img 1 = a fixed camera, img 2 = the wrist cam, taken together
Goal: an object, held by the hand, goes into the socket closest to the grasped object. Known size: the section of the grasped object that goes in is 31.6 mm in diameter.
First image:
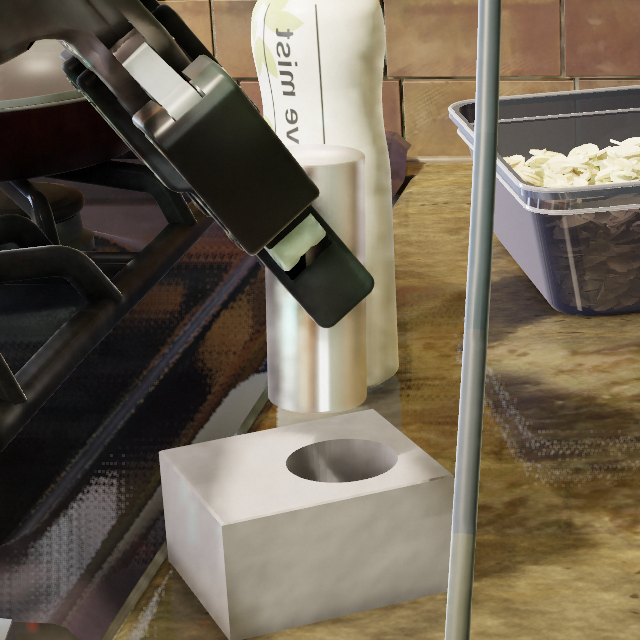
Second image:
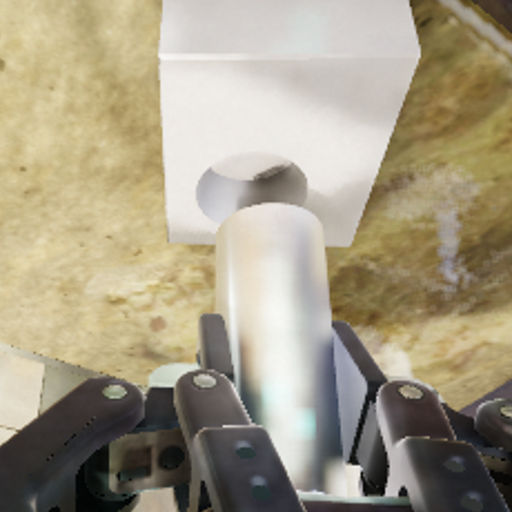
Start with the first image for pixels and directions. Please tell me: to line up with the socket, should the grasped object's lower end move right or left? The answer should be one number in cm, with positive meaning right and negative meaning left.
0.66
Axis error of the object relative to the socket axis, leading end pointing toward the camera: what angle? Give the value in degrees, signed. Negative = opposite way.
2
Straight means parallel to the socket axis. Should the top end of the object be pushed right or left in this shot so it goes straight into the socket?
Left.
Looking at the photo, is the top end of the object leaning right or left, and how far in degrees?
Right, 3°
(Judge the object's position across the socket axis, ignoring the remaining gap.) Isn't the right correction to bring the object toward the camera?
Yes
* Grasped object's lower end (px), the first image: [317, 397]
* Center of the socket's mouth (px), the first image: [341, 460]
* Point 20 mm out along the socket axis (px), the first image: [338, 402]
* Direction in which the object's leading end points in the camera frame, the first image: [0.00, 0.96, 0.29]
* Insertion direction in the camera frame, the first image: [0.06, 0.95, 0.32]
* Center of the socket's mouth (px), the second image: [251, 193]
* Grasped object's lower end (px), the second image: [268, 235]
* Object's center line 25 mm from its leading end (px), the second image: [271, 309]
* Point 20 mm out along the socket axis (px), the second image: [252, 243]
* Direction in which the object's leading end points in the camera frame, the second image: [0.05, -0.90, 0.44]
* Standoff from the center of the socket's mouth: 2.11 cm
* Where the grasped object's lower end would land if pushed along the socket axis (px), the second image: [266, 181]
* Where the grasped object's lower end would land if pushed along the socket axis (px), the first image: [321, 458]
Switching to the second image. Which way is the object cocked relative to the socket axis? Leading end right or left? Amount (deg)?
0 degrees
